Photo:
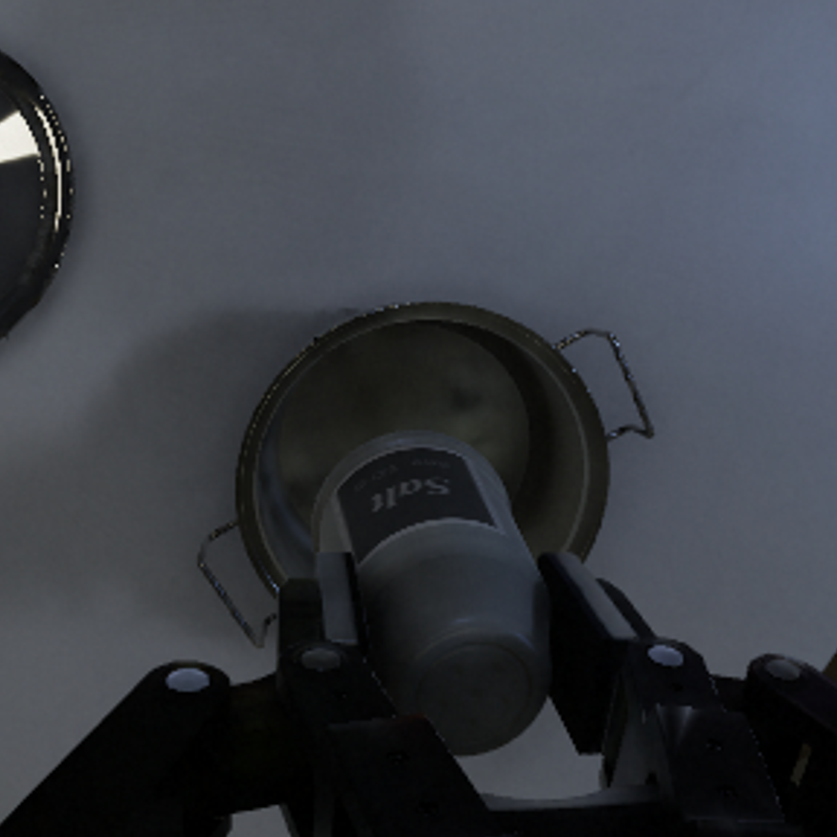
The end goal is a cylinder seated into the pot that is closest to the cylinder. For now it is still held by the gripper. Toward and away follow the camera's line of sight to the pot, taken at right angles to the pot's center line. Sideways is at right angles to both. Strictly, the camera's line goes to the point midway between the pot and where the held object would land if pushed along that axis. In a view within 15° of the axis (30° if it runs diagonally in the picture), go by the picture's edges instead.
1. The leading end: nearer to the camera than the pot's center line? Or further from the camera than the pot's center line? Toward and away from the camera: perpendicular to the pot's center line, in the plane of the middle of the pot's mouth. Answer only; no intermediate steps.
Nearer

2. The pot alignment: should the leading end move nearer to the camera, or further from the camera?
Further

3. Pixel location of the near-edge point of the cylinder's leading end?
(371, 437)

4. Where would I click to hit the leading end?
(410, 524)

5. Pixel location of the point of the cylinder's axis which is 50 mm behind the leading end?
(449, 631)

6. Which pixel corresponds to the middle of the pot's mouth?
(428, 494)

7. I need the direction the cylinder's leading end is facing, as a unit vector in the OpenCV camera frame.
[0.00, -0.39, 0.92]

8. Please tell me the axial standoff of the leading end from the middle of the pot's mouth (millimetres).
27.3 mm

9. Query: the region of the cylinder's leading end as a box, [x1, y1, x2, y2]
[311, 428, 506, 613]

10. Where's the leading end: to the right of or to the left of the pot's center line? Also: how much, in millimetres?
Left, 6.9 mm

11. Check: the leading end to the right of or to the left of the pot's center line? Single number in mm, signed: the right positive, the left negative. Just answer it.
-6.9

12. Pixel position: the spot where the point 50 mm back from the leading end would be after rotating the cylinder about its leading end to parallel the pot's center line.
(450, 630)
